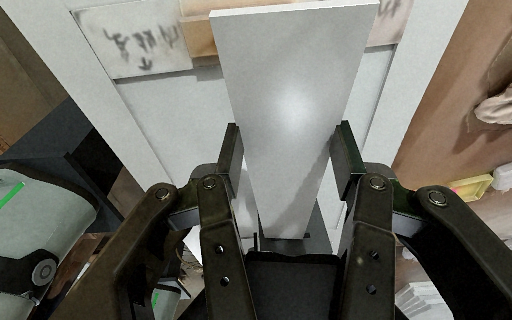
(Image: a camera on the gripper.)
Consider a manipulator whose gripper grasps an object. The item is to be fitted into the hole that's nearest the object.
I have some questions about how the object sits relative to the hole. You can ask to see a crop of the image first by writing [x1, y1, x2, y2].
[220, 130, 390, 300]
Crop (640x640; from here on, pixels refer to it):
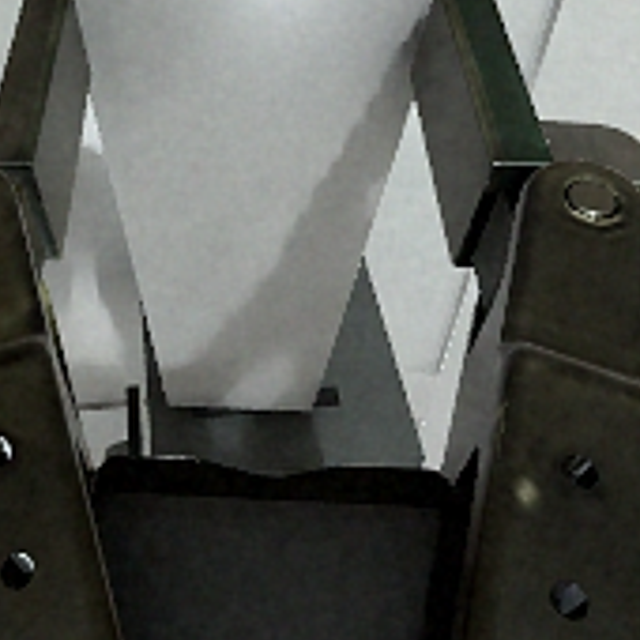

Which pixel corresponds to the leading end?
[239, 401]

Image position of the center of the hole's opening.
[264, 402]

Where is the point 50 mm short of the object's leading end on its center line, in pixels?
[240, 362]

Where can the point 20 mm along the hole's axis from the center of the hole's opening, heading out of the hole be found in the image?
[265, 378]

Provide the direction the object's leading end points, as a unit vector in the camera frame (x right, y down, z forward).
[0.10, 0.55, 0.83]

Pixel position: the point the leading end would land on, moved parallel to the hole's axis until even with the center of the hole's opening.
[239, 409]

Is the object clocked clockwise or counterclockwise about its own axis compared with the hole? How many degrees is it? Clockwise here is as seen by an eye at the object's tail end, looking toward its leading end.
Clockwise, 7.7 degrees

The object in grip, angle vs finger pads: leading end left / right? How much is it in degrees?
Right, 0.1 degrees

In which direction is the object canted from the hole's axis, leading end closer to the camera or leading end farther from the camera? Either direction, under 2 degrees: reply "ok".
Farther

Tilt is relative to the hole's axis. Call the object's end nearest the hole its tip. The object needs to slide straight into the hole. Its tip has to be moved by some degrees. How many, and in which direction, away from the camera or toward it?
11.1 degrees, toward the camera.

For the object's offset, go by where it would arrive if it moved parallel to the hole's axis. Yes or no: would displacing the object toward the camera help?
No
